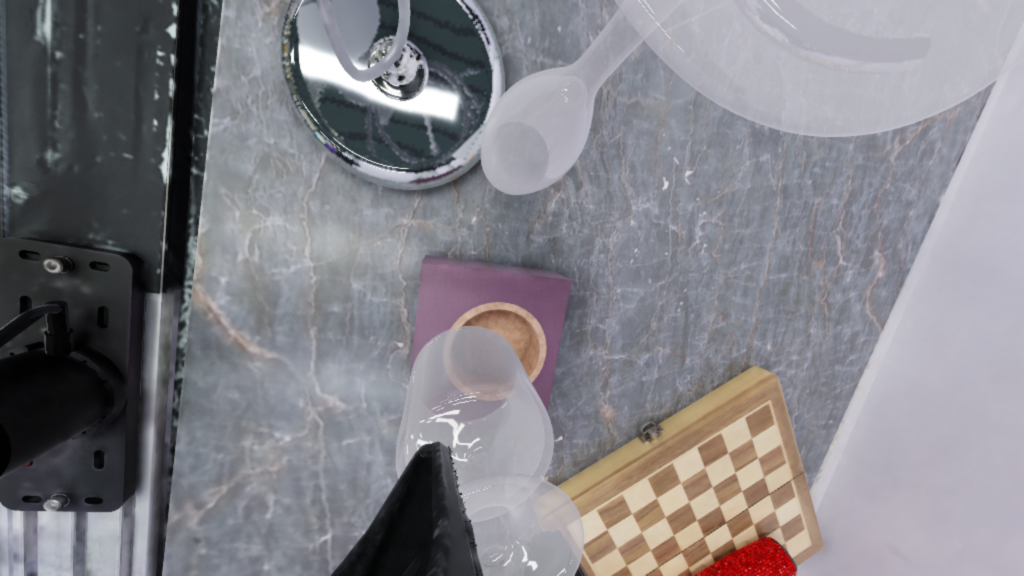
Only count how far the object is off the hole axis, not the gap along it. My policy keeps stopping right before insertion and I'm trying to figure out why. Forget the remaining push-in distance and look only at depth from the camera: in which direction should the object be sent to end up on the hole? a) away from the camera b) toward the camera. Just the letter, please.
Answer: a
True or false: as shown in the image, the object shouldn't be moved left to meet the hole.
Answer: True
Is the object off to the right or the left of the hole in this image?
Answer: The left
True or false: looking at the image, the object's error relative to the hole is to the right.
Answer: False
